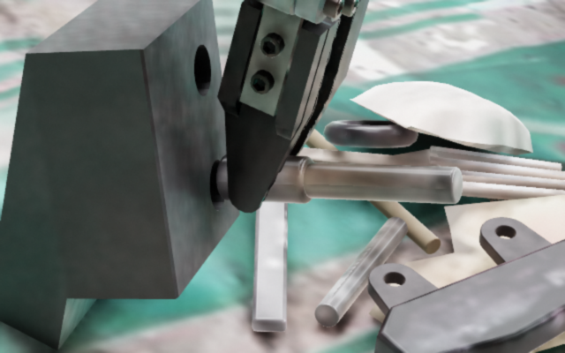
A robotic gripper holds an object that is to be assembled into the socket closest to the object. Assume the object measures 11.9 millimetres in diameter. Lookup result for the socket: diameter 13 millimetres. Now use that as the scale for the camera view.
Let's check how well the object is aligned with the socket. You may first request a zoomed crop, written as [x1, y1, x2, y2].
[190, 100, 400, 310]
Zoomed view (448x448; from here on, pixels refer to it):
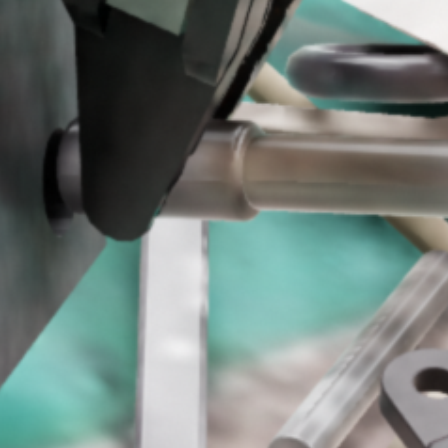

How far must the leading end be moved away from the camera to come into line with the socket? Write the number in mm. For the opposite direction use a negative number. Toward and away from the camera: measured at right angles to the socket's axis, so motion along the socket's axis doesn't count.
0.9

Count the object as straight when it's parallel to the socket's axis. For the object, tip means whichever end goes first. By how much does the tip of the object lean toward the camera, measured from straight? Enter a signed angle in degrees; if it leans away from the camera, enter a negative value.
-7°

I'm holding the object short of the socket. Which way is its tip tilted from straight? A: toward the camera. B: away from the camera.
B

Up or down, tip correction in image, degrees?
Down 3°

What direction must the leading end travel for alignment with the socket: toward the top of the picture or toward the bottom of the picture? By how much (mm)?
Down, 2.1 mm

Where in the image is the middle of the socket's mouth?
(59, 182)

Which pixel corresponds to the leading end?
(74, 164)

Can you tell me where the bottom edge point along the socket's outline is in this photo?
(60, 237)

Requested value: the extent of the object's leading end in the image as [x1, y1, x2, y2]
[53, 115, 95, 213]

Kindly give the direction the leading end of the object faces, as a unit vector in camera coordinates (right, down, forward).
[-0.92, -0.04, 0.39]

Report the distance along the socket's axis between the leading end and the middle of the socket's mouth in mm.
2.2 mm

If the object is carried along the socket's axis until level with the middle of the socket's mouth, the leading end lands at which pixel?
(57, 164)
